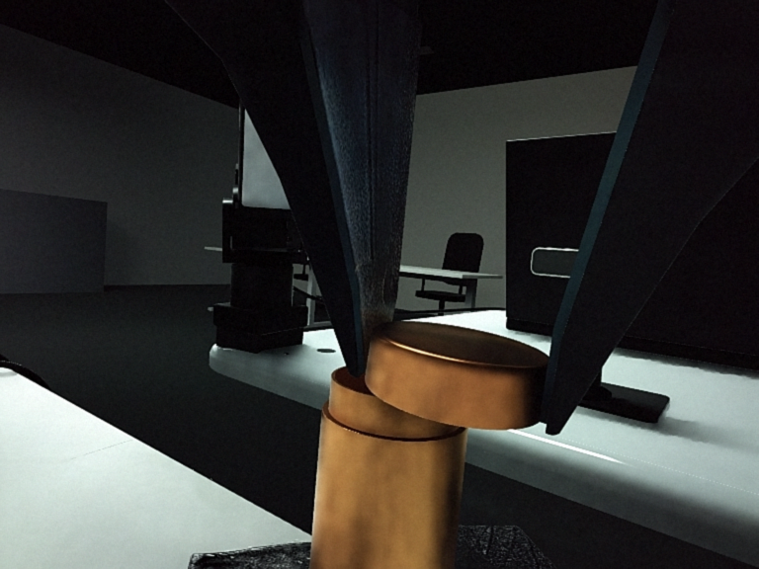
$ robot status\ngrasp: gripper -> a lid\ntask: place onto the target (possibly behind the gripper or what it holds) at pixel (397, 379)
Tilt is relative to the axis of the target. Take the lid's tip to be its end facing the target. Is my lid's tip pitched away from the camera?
Yes.
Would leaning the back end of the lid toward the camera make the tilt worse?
Yes
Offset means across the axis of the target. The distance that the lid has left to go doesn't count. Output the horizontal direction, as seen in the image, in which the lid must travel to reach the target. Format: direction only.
left
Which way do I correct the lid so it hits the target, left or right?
left
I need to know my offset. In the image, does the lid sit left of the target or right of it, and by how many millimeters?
Right of it, 11 mm
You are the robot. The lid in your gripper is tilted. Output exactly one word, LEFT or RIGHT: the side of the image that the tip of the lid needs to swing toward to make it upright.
RIGHT
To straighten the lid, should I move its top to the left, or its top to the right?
Top to the left
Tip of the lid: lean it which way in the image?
Right
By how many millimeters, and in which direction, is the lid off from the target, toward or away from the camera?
17 mm toward the camera
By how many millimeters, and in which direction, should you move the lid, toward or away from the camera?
17 mm away from the camera
